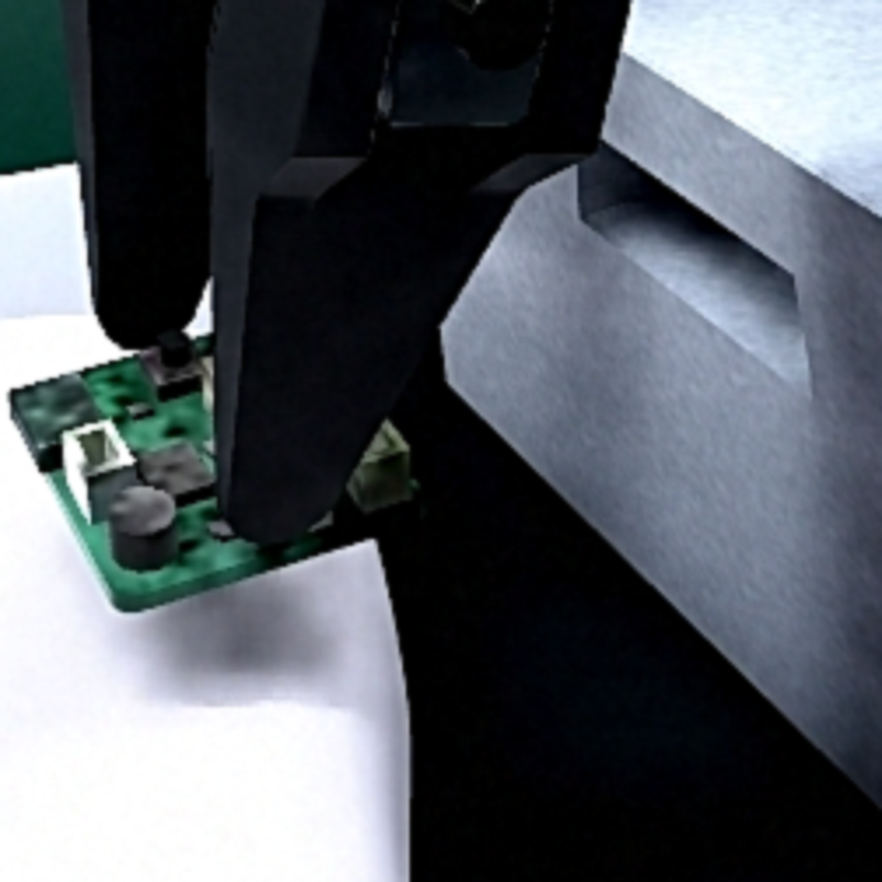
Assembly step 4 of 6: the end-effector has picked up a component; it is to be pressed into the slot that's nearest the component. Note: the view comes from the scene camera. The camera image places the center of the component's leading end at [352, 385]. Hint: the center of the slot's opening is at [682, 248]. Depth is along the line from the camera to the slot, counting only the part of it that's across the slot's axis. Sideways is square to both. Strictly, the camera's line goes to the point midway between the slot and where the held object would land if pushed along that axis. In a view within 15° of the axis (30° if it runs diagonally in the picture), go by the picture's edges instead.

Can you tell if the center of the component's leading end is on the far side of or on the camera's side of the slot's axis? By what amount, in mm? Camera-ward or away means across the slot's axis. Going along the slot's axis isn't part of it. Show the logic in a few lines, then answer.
Leading end at [352, 385], slot at [682, 248]
Gap along the axis ≈ 28.9 mm
Pushed straight in, it lands at [684, 252]
Its miss has a component of 0.3 px towards the camera
Scale that way ≈ 6.25 px/mm
Offset = 0.3 / 6.25 = 0.0 mm
Final answer: 0.0 mm

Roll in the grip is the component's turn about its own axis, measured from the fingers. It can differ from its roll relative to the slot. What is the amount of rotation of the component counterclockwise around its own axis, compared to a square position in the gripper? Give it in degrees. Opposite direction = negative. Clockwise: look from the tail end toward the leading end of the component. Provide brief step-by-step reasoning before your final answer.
Across its leading end, its midline runs from [351, 353] to [354, 416]
Square in the fingers, that would run from [351, 353] to [354, 417]
So it's rolled about 2° clockwise
Final answer: -2

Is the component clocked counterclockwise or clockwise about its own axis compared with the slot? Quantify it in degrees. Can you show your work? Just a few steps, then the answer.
Across its leading end, its midline runs from [351, 353] to [354, 416]
Matched to the slot, that would run from [350, 352] to [354, 417]
So it's rolled about 2° clockwise
Final answer: 2° clockwise

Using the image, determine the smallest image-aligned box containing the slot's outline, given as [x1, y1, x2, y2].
[577, 131, 811, 398]

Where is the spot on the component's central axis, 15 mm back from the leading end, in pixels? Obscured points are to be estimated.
[160, 441]
